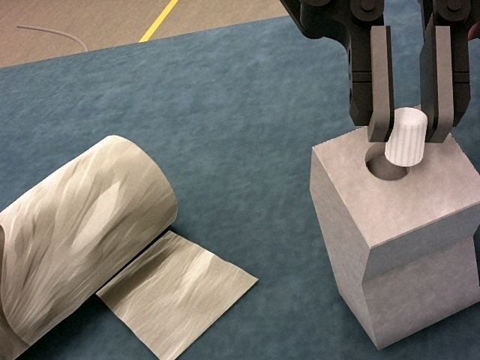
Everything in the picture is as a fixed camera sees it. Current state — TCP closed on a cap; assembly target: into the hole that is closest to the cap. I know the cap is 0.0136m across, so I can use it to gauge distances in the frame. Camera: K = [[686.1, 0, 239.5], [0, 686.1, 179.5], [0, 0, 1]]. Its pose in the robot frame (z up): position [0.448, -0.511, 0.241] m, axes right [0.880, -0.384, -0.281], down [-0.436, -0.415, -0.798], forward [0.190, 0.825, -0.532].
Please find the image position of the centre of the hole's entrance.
[388, 160]
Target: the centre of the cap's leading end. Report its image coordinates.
[403, 158]
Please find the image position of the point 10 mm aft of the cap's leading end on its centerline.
[406, 135]
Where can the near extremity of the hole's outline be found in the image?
[383, 180]
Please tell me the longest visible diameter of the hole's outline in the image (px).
47
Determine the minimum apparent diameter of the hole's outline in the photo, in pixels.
39
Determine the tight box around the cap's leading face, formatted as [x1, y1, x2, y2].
[384, 148, 422, 168]
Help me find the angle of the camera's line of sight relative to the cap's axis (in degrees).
59
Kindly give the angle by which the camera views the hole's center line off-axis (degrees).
32
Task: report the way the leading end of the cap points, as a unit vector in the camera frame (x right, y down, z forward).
[0.03, 0.83, 0.55]
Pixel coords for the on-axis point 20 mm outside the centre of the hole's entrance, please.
[395, 132]
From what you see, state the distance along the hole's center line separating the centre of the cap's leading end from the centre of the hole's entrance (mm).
13
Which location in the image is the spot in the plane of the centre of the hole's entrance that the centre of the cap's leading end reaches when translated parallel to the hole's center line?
[398, 175]
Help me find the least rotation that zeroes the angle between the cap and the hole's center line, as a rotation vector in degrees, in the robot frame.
[23, -12, -7]
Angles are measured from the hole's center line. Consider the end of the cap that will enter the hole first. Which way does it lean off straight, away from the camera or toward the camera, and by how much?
Toward the camera, 26°
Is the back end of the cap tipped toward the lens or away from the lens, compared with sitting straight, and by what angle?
Away from the lens, 26°
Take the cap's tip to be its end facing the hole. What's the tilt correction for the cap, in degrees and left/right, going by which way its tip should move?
7° left
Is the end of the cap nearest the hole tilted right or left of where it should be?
right
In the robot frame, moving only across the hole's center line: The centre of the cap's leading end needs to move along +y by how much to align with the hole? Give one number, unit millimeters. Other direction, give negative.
7
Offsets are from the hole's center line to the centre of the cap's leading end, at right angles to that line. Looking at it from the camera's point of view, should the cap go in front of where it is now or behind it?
behind
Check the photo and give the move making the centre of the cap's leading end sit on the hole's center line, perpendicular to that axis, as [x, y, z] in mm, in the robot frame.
[0.6, 6.7, 3.7]
